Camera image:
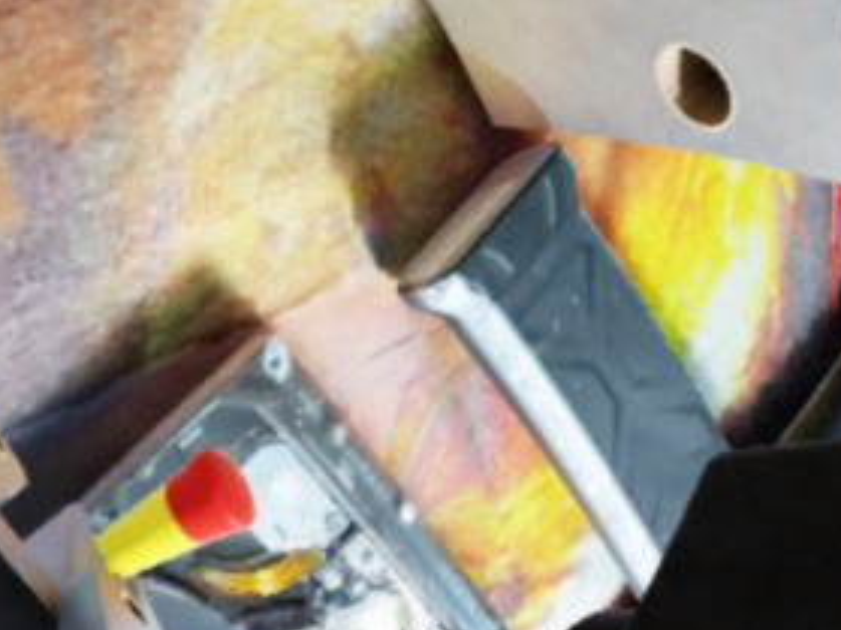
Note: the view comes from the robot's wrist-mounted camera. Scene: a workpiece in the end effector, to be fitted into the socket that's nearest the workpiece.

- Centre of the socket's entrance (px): x=694, y=87
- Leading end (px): x=235, y=482
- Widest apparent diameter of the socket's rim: 90 px
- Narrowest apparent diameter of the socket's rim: 56 px
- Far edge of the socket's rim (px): x=674, y=105
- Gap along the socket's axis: 11.63 cm
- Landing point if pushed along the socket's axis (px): x=696, y=89
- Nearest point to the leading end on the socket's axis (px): x=233, y=480
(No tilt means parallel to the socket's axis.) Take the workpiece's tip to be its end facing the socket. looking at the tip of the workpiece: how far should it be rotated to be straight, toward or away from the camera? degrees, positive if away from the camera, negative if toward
+27°
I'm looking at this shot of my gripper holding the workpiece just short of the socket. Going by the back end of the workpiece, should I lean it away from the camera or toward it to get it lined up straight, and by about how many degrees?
Toward the camera, 27°
